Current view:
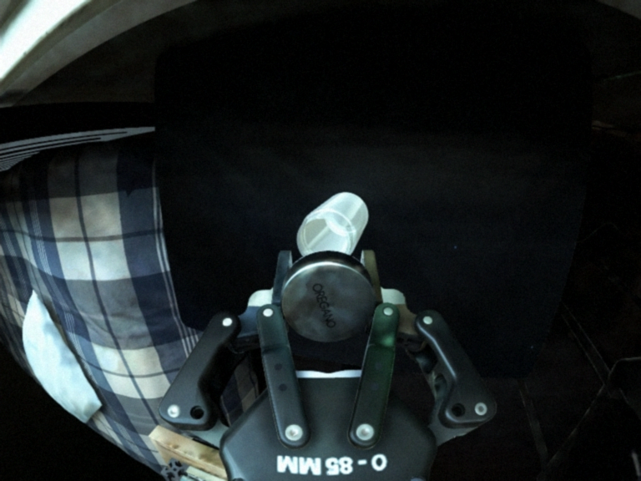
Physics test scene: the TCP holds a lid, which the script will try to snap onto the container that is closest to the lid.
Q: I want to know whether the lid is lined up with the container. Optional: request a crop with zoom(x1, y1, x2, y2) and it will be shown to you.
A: zoom(260, 200, 450, 390)
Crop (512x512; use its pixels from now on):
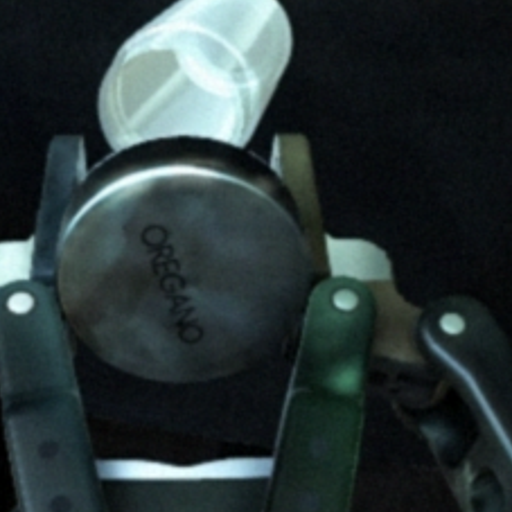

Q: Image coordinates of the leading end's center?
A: (181, 244)

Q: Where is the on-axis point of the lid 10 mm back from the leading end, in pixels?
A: (183, 274)

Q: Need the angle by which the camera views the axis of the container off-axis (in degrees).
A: 24

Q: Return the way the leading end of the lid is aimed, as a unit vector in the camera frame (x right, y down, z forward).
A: [0.00, -0.37, 0.93]

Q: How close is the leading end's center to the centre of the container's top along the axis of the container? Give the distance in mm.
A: 63.1 mm

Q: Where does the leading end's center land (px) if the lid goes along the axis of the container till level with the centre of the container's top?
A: (242, 127)

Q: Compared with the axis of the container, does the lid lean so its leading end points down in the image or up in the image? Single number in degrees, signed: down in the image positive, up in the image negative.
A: -2

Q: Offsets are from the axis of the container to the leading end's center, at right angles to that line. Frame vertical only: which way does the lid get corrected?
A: Toward the top

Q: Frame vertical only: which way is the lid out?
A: Toward the bottom

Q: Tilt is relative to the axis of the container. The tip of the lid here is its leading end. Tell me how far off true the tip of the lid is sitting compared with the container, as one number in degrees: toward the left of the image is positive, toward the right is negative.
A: 15°

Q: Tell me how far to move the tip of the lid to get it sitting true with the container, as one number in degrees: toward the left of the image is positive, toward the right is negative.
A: -15°
